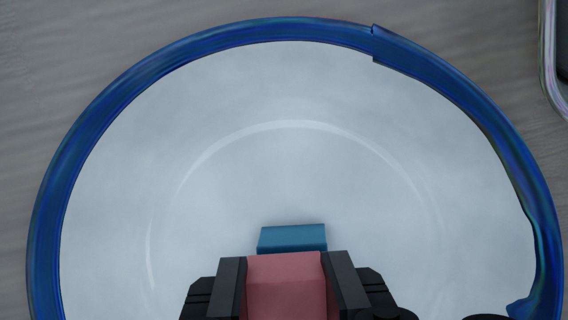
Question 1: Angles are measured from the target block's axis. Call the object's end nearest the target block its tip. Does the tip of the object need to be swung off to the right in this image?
Yes.

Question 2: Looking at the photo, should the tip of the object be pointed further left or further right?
It should be pointed further right.

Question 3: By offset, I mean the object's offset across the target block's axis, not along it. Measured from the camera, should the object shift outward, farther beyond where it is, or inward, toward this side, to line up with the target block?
Inward

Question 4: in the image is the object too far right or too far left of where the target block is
too far left

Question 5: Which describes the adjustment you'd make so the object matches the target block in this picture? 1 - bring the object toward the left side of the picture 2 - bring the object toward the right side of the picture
2

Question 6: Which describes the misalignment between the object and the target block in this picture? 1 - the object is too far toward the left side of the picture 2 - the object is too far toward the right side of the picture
1
